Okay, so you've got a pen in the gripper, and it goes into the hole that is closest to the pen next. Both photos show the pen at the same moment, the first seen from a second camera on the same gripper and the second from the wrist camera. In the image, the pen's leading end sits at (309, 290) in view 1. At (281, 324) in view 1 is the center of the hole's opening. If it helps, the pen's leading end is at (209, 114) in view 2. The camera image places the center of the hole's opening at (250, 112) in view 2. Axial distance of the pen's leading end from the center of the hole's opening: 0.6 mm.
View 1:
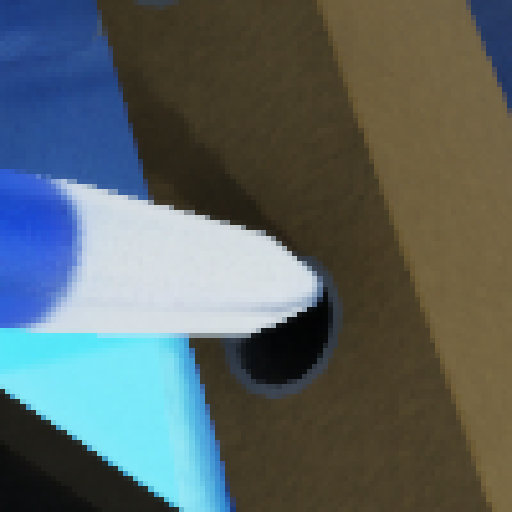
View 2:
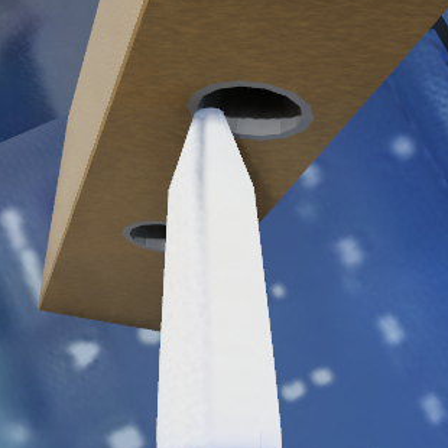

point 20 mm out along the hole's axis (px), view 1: (151, 280)
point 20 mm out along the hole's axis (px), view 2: (227, 302)
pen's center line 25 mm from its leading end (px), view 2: (216, 355)
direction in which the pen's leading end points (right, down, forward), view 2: [-0.02, -0.97, 0.23]
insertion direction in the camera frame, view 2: [0.13, -0.97, 0.21]
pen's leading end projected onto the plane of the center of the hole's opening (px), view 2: (209, 108)
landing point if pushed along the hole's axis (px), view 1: (312, 291)
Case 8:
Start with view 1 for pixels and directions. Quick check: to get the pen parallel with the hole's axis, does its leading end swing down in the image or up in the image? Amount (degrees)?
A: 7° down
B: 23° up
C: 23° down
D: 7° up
A
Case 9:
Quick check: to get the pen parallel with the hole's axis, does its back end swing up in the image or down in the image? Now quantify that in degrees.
up, 7°
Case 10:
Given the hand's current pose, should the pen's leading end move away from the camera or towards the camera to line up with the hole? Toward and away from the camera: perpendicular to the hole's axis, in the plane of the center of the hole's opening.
away
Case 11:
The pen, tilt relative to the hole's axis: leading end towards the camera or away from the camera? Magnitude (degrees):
towards, 4°
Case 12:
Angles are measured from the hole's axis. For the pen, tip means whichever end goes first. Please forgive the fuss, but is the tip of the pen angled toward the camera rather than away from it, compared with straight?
Yes
